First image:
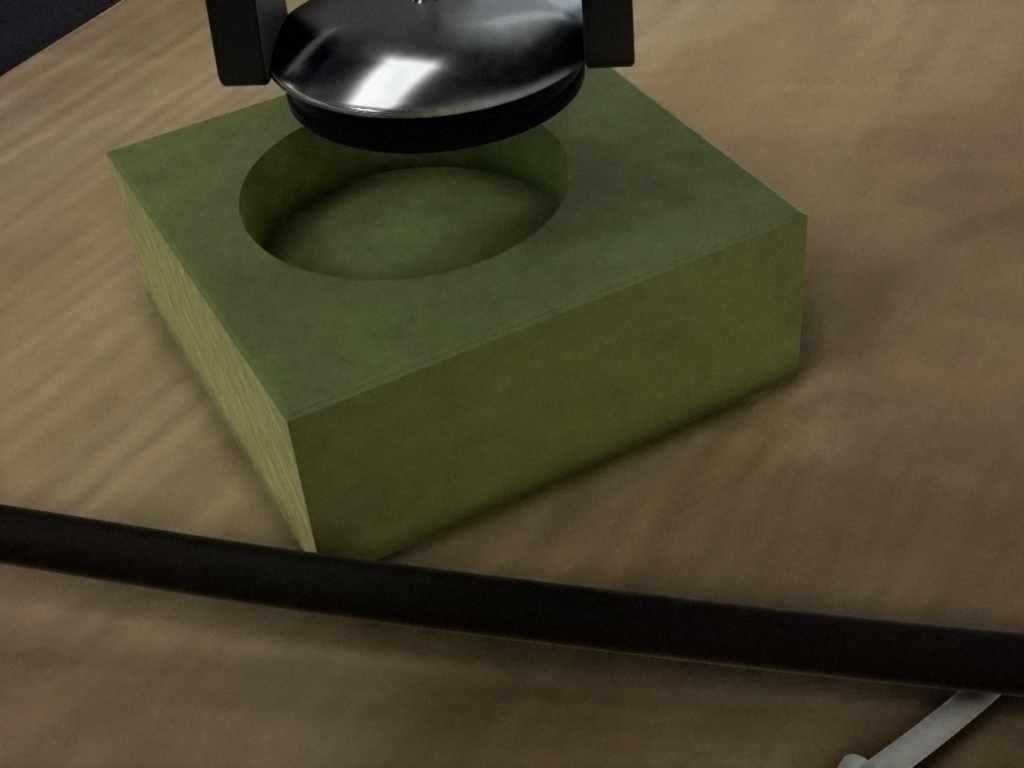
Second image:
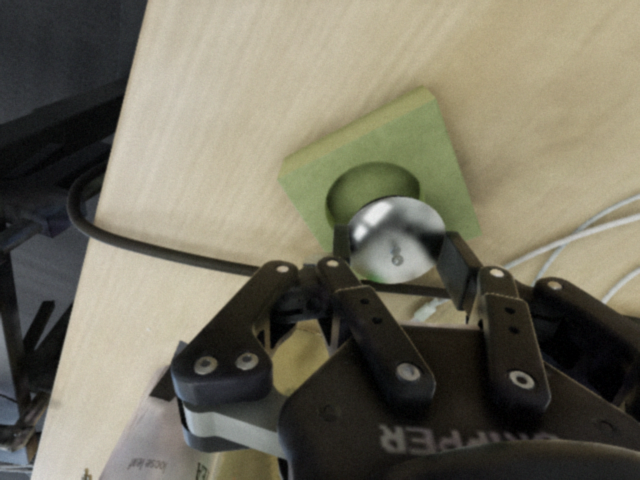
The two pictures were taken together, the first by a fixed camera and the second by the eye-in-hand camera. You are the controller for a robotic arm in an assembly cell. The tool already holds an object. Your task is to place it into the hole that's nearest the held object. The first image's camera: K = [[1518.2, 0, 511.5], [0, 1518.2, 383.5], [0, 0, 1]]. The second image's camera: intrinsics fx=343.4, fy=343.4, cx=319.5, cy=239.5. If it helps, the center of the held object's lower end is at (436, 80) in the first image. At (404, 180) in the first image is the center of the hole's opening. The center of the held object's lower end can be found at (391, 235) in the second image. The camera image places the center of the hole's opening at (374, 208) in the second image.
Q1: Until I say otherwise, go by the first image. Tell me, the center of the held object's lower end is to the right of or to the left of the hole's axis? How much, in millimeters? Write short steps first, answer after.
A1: Leading end at (436, 80), hole at (404, 180)
Gap along the axis ≈ 20.4 mm
Pushed straight in, it lands at (449, 192)
Its miss has a component of 43.2 px to the right
Scale that way ≈ 6.1 px/mm
Offset = 43.2 / 6.1 = 7.1 mm
So: 7.1 mm right
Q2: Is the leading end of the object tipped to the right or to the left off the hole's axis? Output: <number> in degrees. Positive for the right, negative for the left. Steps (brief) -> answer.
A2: Leading end at (436, 80)
10 mm back along its center line: (429, 20)
If it were straight, that would be at (429, 21)
The difference has a component of 0.5 px to the right
At about 6.66 px/mm, that's 0.5 / 6.66 = 0.1 mm
Its rear end leans asin(0.1 / 10) = 1° that way, so its leading end points to the left
So: -1
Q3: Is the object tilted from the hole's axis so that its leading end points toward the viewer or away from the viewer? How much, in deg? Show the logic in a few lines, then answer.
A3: If it were straight, the object would be seen about 61° from end-on
It's seen about 64° from end-on
Its rear end leans 64 - 61 = 3° away from the viewer, so its leading end points toward the viewer
So: 3° toward
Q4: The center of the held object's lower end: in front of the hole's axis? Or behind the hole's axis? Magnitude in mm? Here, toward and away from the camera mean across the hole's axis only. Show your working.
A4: The first image: leading end at (436, 80), hole at (404, 180)
The second image: leading end at (391, 235), hole at (374, 208)
Let g be the gap along the axis, d the offset away from the first image's camera, and s the offset to the right in the first image
s ≈ 7.1 mm
In the first image it looks 14.5 mm out along the axis: 0.85 g + 0.53 d - 0.01 s = 14.5
In the second image it looks 15.3 mm out along the axis: 0.5 g - 0.86 d + 0.1 s = 15.3
Solving: g = 20.3 mm, d = -5.1 mm
So: 5.1 mm in front
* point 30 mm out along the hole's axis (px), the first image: (380, 14)
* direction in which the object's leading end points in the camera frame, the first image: [0.07, 0.79, 0.61]
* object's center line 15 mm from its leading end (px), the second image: (395, 252)
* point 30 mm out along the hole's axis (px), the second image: (379, 238)
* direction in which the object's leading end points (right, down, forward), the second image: [0.05, -0.53, 0.85]
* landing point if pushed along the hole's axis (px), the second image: (387, 215)
